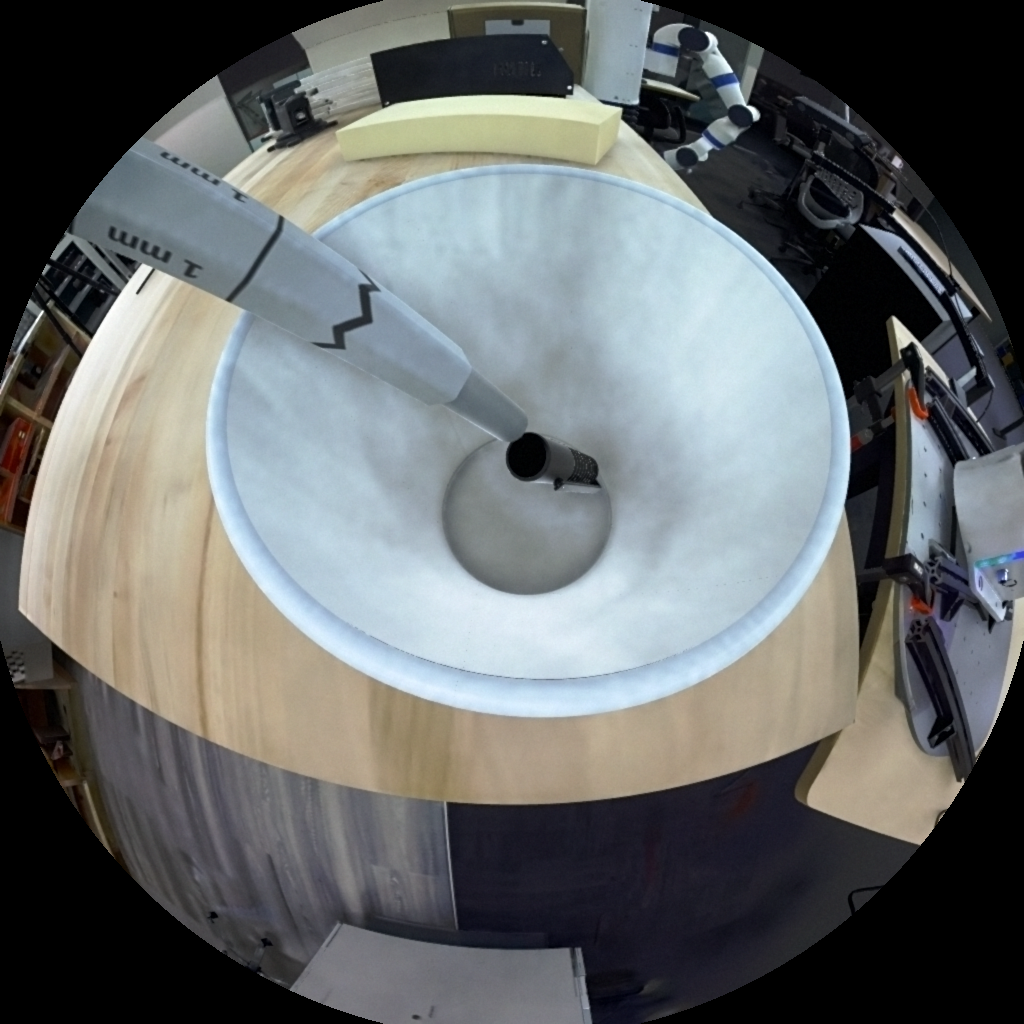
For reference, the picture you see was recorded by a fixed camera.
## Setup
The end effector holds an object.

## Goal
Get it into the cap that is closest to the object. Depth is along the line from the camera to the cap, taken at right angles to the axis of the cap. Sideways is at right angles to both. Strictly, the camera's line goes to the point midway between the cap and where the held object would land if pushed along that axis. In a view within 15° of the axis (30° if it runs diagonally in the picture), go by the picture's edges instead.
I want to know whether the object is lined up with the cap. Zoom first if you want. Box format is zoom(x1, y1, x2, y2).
zoom(410, 350, 580, 520)
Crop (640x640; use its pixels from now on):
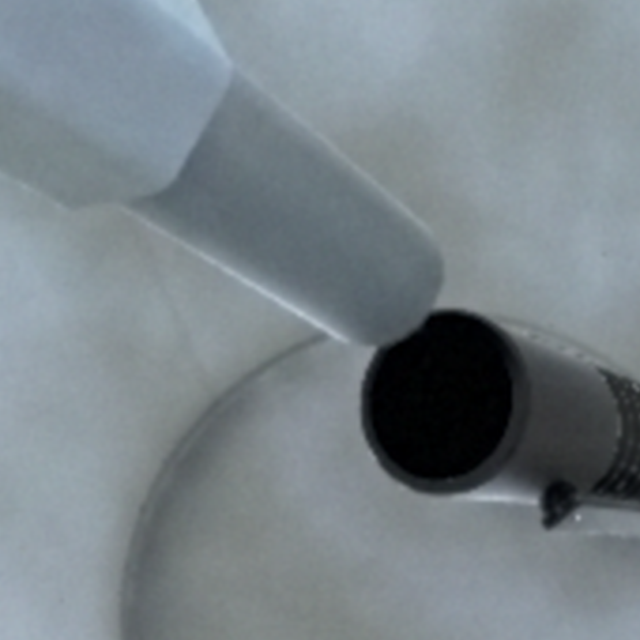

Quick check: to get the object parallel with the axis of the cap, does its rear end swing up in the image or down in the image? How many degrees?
down, 9 deg

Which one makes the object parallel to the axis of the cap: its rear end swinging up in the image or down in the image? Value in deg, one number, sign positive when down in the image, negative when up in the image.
9

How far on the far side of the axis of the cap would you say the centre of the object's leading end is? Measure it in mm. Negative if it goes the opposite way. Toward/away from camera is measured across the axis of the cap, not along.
3.8

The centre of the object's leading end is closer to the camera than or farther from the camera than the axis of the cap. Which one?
farther

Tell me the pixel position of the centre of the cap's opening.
(439, 401)

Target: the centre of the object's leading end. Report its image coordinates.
(377, 279)

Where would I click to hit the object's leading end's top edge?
(403, 214)

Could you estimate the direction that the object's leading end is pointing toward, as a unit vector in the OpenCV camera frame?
[0.43, 0.11, 0.90]

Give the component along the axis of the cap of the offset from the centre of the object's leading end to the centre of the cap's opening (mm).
5.5 mm

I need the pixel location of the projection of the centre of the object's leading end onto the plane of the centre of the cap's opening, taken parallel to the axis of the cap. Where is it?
(418, 293)

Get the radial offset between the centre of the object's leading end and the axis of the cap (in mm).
7.4 mm
